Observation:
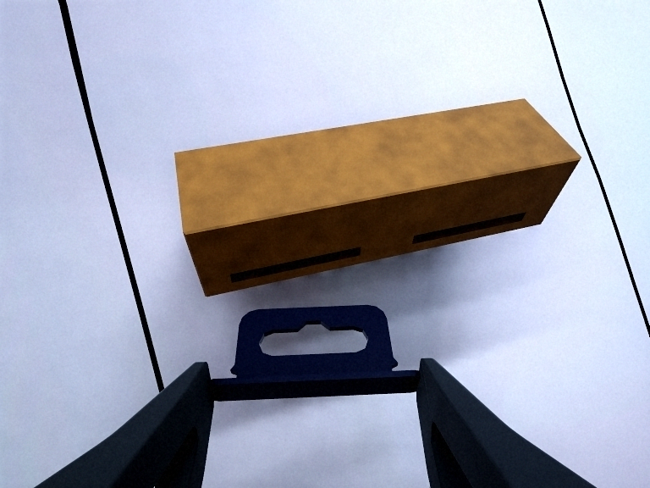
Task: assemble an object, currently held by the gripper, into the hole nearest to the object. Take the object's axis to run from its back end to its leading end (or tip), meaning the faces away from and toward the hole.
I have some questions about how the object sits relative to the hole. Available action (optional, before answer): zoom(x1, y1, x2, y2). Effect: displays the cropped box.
zoom(160, 90, 420, 350)
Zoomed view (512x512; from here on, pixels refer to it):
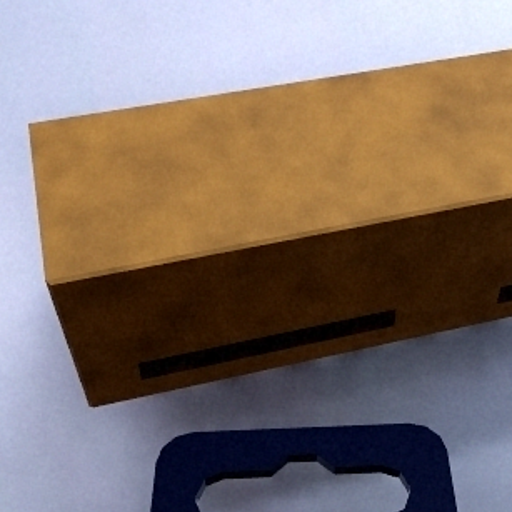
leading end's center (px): [301, 431]
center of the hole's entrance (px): [270, 344]
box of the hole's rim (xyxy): [137, 309, 396, 380]
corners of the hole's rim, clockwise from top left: [137, 363], [396, 309], [393, 325], [141, 380]
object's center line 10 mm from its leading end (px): [303, 491]
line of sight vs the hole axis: 55°
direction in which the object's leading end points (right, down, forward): [-0.04, -0.72, 0.69]
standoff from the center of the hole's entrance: 21.8 mm
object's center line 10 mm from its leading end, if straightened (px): [320, 492]
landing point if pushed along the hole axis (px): [266, 316]

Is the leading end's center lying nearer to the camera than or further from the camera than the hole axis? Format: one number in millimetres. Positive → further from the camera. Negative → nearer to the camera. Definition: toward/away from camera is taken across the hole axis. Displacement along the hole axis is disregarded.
-7.6

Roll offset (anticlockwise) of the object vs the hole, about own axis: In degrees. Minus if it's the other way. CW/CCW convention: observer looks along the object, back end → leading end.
1

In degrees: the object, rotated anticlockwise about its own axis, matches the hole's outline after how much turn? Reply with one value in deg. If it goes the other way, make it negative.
-1

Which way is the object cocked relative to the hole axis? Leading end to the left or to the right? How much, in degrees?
13° right

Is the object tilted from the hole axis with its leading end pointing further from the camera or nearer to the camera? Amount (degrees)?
7° further
